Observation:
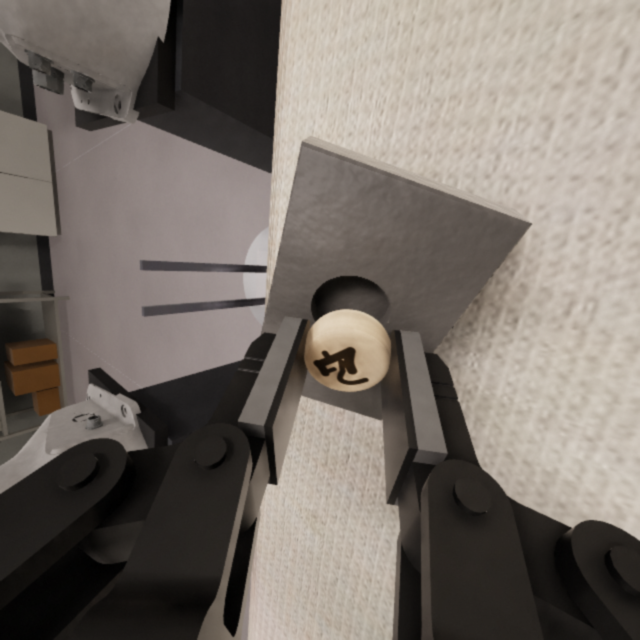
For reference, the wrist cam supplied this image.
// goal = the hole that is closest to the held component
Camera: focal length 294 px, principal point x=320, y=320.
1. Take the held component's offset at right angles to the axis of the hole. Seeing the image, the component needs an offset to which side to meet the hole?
The left
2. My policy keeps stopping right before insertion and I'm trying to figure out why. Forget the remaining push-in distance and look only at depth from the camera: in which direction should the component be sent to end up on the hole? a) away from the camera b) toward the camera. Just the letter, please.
b
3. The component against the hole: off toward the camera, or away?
away
